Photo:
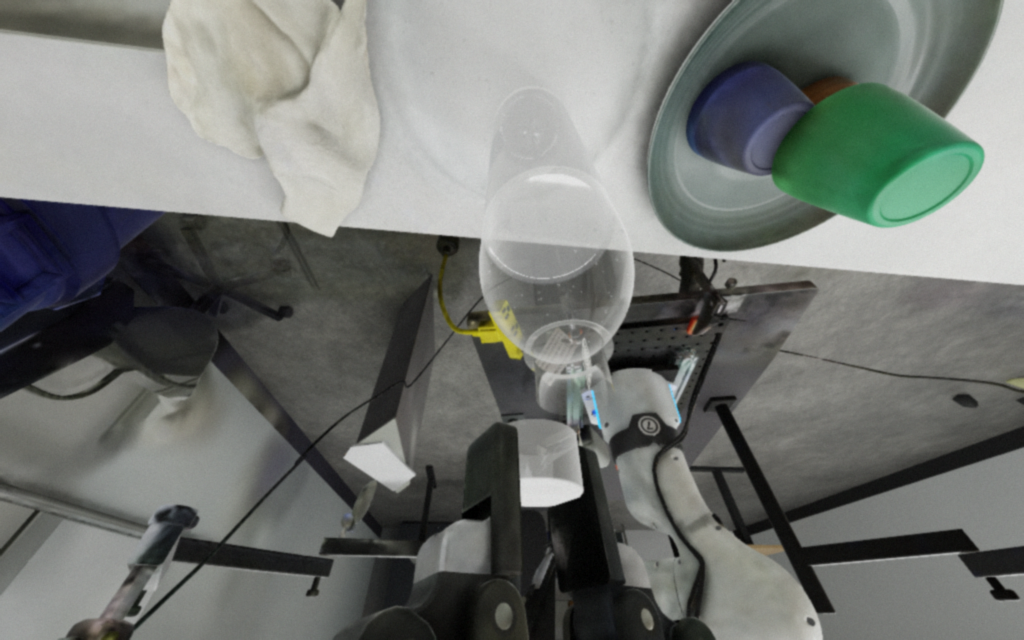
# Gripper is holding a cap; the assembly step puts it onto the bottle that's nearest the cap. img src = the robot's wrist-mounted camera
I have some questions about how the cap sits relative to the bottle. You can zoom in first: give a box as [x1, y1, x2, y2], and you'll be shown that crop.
[400, 290, 710, 600]
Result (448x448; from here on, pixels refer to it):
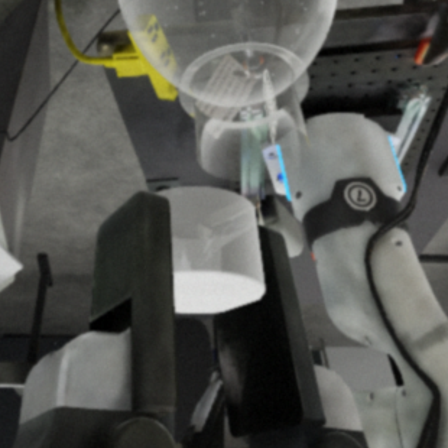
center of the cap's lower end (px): (193, 215)
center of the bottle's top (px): (243, 93)
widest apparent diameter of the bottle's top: 132 px
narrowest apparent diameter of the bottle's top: 79 px
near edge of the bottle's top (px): (241, 49)
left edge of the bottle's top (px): (178, 99)
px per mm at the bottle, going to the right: 4.0
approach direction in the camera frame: [-0.01, -0.72, 0.69]
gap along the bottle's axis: 24 mm
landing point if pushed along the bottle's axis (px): (188, 129)
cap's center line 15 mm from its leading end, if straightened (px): (198, 281)

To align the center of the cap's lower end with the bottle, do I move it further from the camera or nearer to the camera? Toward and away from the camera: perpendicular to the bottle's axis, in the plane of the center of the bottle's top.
nearer

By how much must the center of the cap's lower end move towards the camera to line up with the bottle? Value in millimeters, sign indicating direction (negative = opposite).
14

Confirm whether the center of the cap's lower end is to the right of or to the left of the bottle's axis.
left

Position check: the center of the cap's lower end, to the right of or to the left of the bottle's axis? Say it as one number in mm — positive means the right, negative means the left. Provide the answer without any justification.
-16
